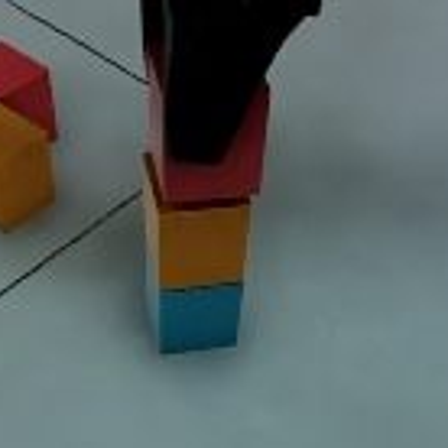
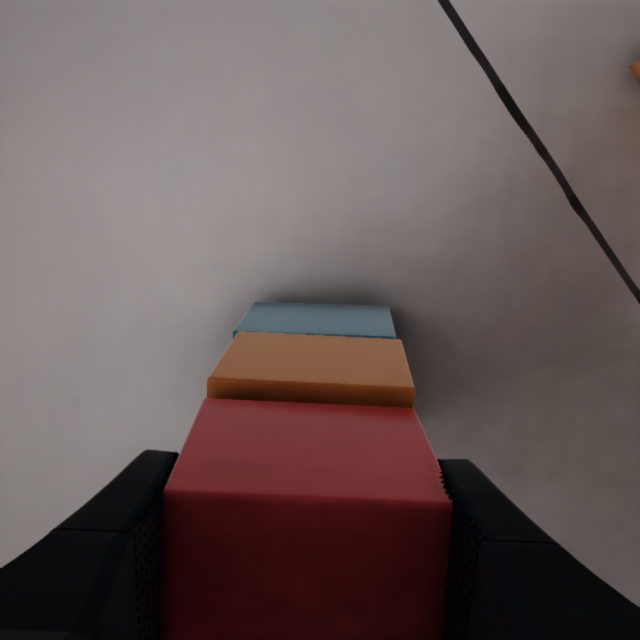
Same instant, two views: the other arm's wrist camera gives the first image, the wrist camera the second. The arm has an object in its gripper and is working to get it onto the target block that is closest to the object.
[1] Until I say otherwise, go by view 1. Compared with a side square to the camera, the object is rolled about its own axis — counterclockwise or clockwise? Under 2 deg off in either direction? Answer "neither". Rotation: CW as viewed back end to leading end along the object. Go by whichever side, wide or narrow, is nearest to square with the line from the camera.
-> counterclockwise
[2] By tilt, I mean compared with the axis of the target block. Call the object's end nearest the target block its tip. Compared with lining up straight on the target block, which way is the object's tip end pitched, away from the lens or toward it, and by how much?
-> Toward the lens, 4°
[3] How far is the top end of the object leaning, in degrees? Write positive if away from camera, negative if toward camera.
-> +4°
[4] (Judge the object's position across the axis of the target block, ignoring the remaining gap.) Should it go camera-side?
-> Yes.
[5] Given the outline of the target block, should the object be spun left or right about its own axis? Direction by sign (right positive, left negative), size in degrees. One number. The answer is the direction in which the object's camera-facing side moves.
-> 1
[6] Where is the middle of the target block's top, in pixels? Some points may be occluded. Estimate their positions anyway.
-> [196, 177]
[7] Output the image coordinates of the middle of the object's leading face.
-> [203, 171]
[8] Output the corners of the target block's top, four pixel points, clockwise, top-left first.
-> [142, 152], [232, 143], [252, 204], [157, 214]
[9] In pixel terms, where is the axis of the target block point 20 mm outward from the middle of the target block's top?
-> [198, 130]
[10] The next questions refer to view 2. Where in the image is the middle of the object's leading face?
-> [304, 501]
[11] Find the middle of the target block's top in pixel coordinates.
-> [305, 480]
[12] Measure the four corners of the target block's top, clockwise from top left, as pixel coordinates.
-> [204, 376], [416, 387], [402, 579], [202, 566]
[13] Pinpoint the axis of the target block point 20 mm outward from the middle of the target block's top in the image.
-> [298, 530]
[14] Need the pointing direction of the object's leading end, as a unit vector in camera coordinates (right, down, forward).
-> [-0.02, -0.21, 0.98]
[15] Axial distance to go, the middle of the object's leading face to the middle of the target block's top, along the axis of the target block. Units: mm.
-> 2.8 mm
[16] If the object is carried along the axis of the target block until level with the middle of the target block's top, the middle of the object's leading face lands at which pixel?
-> [305, 494]
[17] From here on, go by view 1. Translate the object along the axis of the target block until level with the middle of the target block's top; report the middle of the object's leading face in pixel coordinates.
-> [203, 177]
